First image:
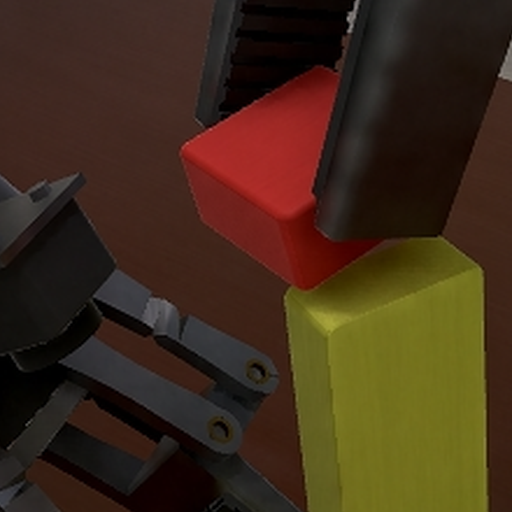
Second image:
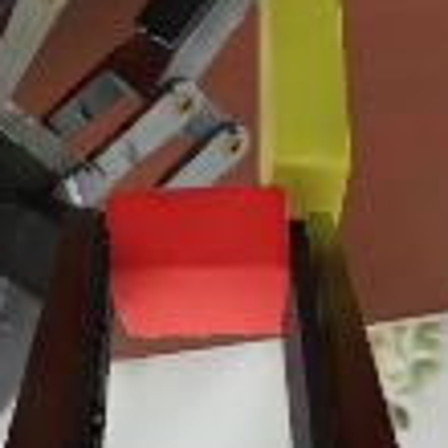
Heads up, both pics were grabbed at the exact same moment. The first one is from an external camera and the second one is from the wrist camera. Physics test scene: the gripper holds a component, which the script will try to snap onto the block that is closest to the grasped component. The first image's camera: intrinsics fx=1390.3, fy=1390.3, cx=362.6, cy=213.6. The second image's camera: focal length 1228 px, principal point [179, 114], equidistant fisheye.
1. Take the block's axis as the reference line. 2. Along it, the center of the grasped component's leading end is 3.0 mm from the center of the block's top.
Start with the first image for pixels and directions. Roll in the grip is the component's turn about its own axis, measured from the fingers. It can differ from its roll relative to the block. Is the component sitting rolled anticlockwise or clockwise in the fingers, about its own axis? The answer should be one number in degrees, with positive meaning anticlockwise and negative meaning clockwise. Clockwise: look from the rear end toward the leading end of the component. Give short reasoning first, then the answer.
Across its leading end, its midline runs from [249, 258] to [391, 165]
Square in the fingers, that would run from [243, 253] to [398, 169]
So it's rolled about 7° anticlockwise
Final answer: 7
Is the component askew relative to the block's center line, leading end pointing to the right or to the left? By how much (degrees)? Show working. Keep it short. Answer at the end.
Leading end at [322, 210]
10 mm back along its center line: [309, 161]
If it were straight, that would be at [318, 156]
The difference has a component of 8.7 px to the left
At about 6.39 px/mm, that's 8.7 / 6.39 = 1.4 mm
Its rear end leans asin(1.4 / 10) = 8° that way, so its leading end points to the right
Final answer: 8° right
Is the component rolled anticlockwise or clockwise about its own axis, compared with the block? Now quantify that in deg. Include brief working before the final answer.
Across its leading end, its midline runs from [249, 258] to [391, 165]
Matched to the block, that would run from [243, 253] to [398, 169]
So it's rolled about 7° anticlockwise
Final answer: 7° anticlockwise
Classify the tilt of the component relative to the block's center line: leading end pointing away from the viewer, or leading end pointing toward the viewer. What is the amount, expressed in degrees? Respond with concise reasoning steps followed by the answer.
If it were straight, the component would be seen about 58° from end-on
It's seen about 53° from end-on
Its rear end leans 58 - 53 = 5° toward the viewer, so its leading end points away from the viewer
Final answer: 5° away
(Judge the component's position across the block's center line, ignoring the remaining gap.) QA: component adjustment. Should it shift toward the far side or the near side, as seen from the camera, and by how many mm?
Near side, 14.9 mm
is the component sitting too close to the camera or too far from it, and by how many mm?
too far from the camera, 14.9 mm
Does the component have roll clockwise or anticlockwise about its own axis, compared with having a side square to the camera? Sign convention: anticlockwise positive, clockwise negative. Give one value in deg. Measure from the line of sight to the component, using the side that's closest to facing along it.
29
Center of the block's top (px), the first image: [383, 274]
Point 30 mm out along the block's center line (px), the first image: [374, 101]
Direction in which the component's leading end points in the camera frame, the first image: [0.18, 0.77, 0.61]
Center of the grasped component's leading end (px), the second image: [203, 224]
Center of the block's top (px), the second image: [303, 211]
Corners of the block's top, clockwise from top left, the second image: [271, 160], [351, 163], [332, 256], [259, 254]
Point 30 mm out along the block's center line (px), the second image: [308, 362]
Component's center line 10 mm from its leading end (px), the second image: [202, 277]
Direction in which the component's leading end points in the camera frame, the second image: [0.02, -0.86, 0.51]
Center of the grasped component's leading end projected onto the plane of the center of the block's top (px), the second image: [203, 210]
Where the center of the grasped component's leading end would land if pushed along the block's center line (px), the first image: [323, 225]
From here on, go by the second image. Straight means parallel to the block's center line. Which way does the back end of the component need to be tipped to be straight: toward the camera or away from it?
The back end needs to be tipped toward the camera.
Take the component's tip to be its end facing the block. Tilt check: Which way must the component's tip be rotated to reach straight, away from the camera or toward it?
The tip must be rotated 9° away from the camera.
